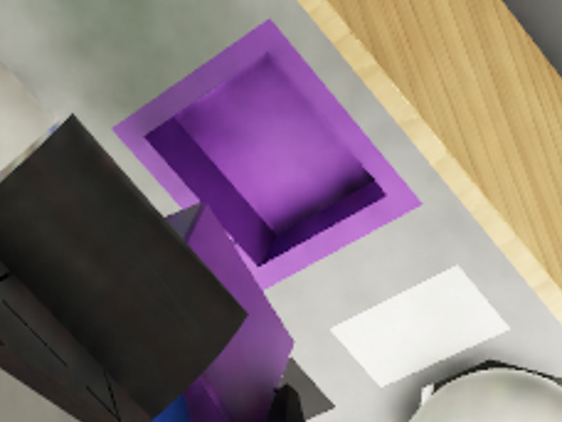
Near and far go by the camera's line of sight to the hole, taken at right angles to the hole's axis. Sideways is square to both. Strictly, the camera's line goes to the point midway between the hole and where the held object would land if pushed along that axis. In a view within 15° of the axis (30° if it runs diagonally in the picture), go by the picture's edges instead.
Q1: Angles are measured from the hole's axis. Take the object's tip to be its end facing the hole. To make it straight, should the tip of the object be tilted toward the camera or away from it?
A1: The tip should be tilted 7° toward the camera.
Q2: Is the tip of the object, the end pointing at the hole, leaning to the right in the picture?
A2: No
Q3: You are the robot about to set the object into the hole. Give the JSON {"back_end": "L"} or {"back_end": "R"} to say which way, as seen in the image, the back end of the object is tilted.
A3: {"back_end": "R"}
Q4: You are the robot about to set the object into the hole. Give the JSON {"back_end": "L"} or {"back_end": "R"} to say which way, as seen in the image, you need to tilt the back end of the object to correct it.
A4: {"back_end": "L"}
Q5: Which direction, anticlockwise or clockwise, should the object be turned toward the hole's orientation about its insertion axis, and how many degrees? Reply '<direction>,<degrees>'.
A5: anticlockwise,10
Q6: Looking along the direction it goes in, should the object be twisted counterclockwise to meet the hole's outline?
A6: Yes.
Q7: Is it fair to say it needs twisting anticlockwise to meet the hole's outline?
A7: Yes
